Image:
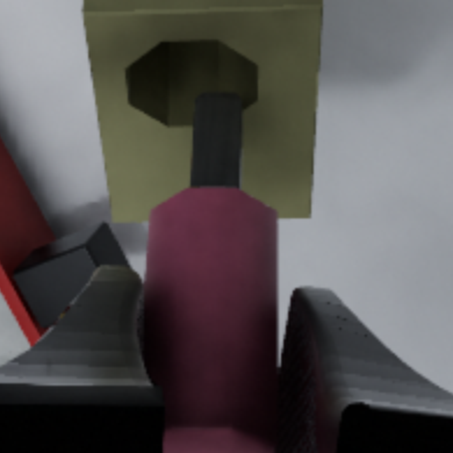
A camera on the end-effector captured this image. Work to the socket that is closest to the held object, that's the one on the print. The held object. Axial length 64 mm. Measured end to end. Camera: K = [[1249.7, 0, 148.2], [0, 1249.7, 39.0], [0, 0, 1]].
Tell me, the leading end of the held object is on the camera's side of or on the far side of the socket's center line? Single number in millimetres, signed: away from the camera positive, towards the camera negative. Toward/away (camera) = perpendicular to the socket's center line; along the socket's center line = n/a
4.3
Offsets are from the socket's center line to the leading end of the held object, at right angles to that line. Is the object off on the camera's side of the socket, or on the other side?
the other side
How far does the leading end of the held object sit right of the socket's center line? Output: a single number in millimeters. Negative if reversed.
4.7
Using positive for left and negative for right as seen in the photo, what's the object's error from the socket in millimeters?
-4.7 mm
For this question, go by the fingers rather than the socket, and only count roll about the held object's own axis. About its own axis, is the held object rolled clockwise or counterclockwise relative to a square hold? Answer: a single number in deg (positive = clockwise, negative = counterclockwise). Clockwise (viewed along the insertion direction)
-7
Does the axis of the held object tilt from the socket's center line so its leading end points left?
No
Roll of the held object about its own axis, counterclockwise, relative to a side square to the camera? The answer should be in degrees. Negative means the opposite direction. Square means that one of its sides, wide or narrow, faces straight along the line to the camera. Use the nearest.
4
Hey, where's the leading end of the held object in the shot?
(219, 102)
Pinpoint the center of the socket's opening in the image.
(192, 85)
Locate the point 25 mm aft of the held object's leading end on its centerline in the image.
(214, 224)
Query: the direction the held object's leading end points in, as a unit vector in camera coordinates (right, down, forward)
[0.07, -0.75, 0.66]
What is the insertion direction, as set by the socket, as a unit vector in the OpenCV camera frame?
[0.02, -0.73, 0.68]
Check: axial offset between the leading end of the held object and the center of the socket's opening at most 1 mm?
Yes
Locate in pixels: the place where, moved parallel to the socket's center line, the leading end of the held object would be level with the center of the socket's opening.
(219, 101)
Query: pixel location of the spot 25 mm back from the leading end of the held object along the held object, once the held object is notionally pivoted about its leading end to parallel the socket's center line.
(223, 222)
